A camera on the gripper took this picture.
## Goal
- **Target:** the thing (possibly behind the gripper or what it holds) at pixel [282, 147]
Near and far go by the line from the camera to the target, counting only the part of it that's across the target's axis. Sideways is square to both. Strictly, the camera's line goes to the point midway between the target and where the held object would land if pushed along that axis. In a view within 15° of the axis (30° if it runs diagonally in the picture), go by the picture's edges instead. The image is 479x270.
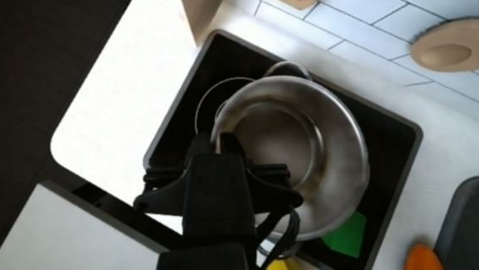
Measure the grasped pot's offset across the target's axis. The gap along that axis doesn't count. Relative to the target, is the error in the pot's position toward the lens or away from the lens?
Toward the lens
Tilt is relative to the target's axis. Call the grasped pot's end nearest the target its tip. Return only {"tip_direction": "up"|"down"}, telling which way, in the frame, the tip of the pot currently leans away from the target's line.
{"tip_direction": "down"}
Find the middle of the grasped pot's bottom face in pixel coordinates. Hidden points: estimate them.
(270, 148)
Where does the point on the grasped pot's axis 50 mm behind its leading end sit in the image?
(287, 150)
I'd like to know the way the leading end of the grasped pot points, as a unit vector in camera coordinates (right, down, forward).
[0.00, 0.24, 0.97]
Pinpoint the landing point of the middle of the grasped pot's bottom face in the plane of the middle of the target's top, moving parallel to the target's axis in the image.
(263, 144)
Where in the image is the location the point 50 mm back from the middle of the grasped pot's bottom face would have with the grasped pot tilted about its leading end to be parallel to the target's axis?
(286, 158)
